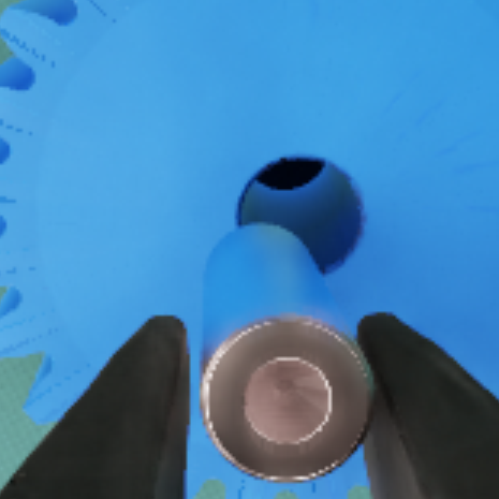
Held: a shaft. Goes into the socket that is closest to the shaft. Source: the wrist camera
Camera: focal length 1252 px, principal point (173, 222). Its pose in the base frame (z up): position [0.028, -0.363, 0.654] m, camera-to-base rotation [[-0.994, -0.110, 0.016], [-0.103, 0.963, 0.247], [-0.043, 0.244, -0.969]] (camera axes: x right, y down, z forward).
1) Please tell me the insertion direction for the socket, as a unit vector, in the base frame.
[0.00, 0.00, -1.00]
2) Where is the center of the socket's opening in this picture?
(301, 217)
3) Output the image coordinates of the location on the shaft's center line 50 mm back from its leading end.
(287, 401)
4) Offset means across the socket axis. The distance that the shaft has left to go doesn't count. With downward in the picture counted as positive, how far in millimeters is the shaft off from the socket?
+4.4 mm
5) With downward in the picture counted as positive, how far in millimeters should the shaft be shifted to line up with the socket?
-4.4 mm
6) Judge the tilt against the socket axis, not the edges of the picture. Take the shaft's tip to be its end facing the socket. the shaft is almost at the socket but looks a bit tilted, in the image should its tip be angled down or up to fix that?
its tip should be angled up.
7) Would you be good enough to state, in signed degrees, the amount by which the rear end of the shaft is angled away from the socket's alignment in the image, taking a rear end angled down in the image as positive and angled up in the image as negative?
-7°
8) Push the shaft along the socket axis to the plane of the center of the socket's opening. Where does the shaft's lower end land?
(257, 255)
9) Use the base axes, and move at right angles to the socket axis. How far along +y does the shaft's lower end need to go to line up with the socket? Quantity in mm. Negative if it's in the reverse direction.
-4.9
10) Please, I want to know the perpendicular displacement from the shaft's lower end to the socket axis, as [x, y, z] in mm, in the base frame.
[-4.4, -4.9, 0.0]
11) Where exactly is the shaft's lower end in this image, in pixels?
(259, 278)
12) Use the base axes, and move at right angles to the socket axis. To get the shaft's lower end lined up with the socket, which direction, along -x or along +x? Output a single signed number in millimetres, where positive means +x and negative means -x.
-4.4
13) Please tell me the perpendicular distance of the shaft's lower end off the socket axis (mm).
6.6 mm
